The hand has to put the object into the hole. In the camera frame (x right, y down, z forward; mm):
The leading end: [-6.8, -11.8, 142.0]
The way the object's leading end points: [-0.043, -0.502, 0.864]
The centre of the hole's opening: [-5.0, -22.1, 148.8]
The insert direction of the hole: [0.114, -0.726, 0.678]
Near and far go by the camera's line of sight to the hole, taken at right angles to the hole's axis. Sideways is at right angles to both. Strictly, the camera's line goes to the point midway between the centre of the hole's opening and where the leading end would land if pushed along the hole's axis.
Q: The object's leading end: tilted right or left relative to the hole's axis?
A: Left
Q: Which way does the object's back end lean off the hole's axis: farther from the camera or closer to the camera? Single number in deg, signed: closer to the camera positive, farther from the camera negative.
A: 18.3
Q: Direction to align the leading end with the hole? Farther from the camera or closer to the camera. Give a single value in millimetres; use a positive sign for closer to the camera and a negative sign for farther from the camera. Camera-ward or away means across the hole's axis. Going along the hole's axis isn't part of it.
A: 2.0
